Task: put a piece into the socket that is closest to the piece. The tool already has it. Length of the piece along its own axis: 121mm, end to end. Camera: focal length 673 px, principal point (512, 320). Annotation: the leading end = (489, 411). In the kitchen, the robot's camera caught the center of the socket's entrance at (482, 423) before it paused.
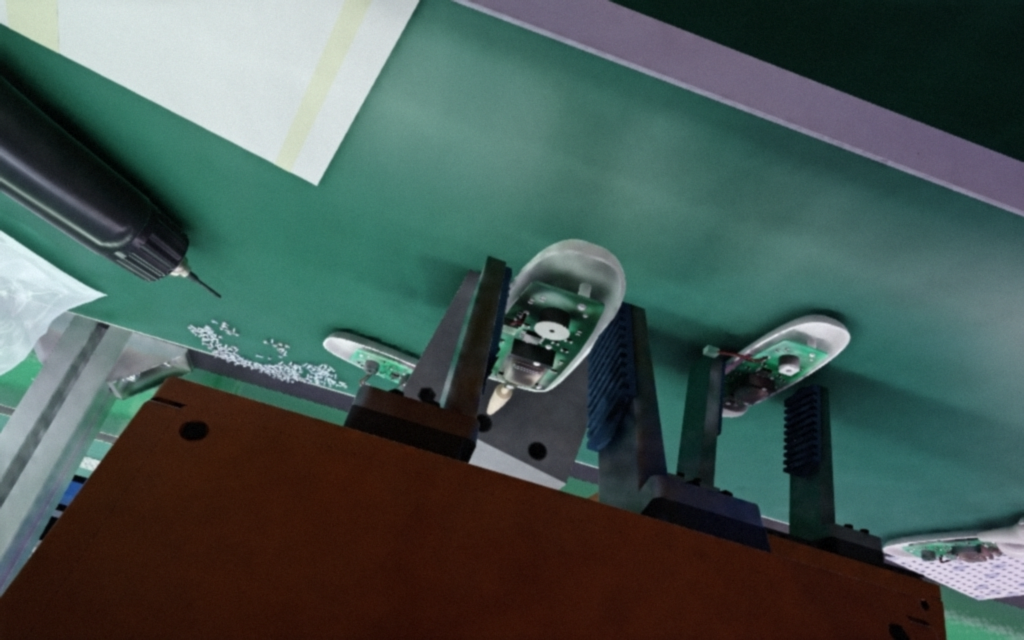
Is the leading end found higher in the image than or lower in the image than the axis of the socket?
higher

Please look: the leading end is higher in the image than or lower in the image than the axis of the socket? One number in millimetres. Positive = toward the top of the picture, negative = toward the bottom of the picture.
1.7

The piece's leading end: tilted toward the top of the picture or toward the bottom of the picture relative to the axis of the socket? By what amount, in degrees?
0°

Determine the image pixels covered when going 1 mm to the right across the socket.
2.3

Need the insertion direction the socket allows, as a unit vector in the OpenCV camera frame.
[-0.25, 0.45, 0.86]

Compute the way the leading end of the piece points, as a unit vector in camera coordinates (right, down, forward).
[-0.25, 0.45, 0.86]

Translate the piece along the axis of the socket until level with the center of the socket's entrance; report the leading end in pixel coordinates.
(484, 419)

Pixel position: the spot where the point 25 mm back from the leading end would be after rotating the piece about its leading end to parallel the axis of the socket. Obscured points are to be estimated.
(504, 390)
